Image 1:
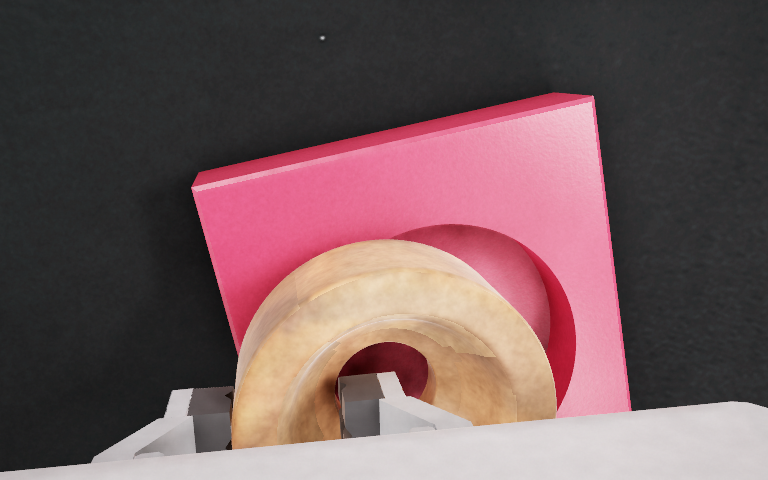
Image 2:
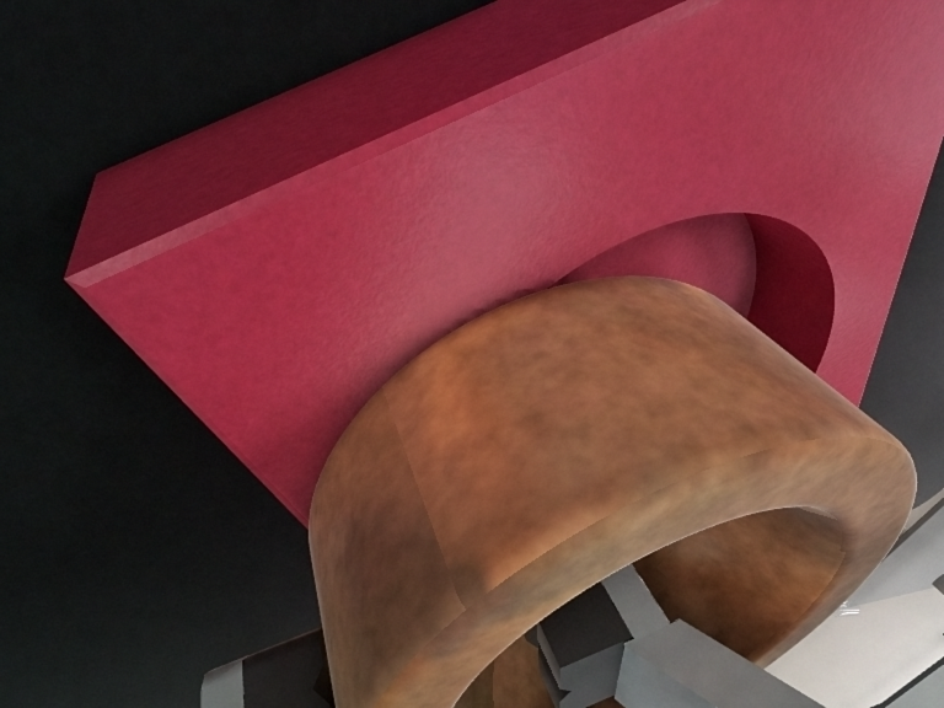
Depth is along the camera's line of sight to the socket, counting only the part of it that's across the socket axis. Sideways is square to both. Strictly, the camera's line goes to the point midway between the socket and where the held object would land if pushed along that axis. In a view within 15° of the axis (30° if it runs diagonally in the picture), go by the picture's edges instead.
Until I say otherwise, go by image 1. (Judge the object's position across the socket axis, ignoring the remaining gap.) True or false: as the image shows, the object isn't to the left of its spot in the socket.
False
